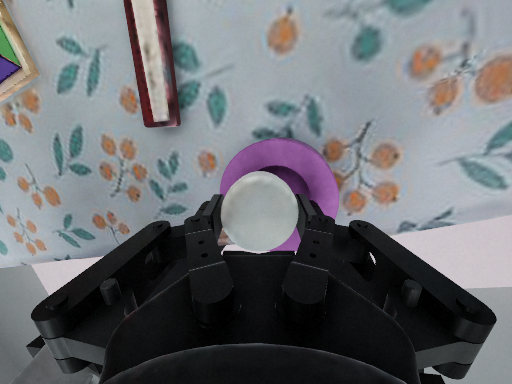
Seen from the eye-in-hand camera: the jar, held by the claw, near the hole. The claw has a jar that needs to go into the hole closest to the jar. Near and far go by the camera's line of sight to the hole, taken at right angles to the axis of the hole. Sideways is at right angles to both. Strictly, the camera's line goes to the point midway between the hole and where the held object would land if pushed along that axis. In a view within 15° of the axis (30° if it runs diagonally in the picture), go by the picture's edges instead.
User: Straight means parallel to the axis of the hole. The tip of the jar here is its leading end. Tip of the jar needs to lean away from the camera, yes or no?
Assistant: No
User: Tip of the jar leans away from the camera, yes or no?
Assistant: Yes
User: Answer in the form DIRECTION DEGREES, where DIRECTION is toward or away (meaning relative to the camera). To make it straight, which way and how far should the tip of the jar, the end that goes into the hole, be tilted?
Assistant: toward 6
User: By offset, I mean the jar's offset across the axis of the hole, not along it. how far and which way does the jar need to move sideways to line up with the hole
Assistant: 11.0 mm right
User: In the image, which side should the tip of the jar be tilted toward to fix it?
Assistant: Right
